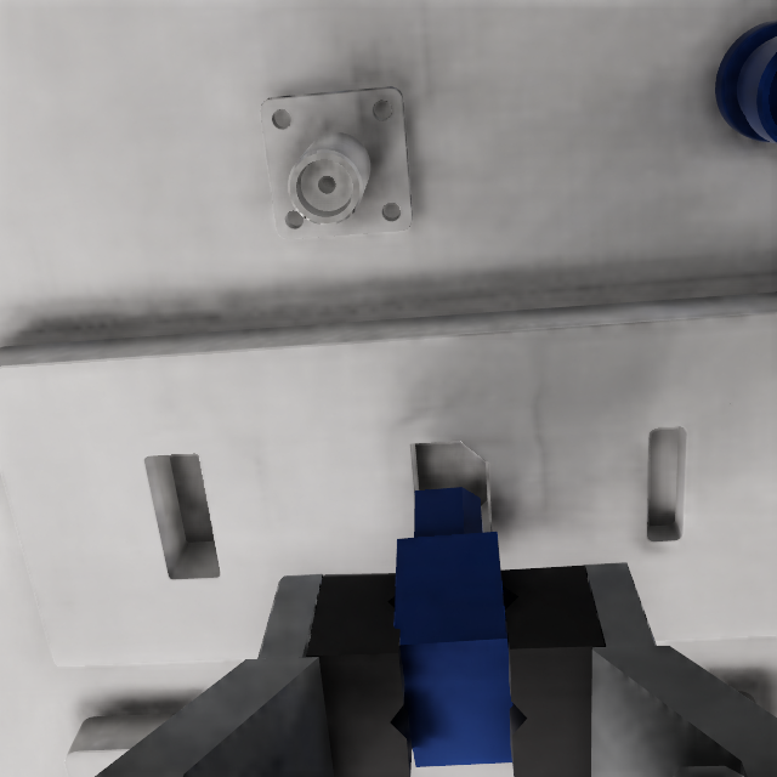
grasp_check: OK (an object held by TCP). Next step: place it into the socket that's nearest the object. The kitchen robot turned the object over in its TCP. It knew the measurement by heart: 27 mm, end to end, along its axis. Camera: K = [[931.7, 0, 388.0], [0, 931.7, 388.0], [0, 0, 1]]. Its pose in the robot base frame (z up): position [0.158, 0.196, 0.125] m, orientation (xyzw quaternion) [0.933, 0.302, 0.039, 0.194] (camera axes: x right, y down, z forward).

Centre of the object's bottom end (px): (452, 536)
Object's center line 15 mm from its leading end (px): (455, 623)
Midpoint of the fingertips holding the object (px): (455, 610)
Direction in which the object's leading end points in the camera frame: [0.03, -0.56, 0.83]
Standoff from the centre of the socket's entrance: 4.7 mm
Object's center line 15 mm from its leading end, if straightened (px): (455, 603)
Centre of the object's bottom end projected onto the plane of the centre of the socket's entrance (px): (451, 517)

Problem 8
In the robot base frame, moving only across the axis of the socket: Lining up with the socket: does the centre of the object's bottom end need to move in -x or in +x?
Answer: -x

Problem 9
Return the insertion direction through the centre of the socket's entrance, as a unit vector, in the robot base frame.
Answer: [0.00, 0.00, -1.00]

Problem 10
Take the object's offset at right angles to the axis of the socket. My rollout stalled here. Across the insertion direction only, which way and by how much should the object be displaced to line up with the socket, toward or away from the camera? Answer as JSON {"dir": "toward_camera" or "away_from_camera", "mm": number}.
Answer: {"dir": "toward_camera", "mm": 2.1}

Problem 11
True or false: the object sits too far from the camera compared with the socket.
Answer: True

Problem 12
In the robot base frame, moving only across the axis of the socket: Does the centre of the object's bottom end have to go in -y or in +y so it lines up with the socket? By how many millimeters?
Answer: 1.8 mm +y

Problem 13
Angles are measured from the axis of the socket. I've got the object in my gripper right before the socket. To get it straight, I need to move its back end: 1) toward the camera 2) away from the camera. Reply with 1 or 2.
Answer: 1

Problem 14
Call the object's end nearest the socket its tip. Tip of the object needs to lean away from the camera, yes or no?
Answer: Yes
